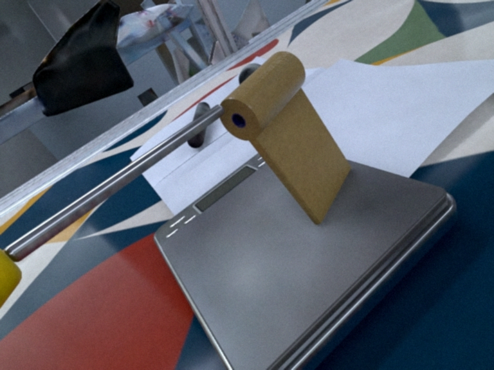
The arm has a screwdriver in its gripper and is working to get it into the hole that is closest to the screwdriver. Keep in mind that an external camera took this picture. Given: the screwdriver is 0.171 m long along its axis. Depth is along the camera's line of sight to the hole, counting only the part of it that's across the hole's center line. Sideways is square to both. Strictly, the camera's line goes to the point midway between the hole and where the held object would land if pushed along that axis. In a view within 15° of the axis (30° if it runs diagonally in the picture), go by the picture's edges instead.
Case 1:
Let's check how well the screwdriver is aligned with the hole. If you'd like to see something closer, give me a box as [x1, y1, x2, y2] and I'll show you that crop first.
[140, 50, 260, 170]
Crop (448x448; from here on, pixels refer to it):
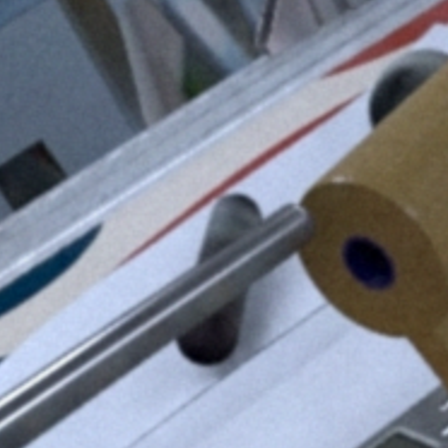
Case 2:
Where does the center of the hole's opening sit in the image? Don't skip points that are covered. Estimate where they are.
(368, 263)
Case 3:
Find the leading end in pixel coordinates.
(302, 220)
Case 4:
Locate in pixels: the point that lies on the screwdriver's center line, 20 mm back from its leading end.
(155, 322)
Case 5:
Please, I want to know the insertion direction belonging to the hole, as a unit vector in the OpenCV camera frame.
[0.52, -0.66, 0.54]
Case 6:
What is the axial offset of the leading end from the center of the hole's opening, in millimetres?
2.1
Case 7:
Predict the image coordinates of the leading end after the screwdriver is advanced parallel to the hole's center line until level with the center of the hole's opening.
(314, 209)
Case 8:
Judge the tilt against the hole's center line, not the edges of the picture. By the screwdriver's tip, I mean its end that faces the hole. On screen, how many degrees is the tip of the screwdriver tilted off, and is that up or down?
6°, down
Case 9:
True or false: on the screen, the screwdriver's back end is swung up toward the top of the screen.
True
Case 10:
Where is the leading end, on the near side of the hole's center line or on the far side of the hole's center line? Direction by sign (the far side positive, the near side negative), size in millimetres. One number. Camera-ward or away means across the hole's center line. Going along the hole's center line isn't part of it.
0.3
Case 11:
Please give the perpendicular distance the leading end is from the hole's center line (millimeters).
7.3
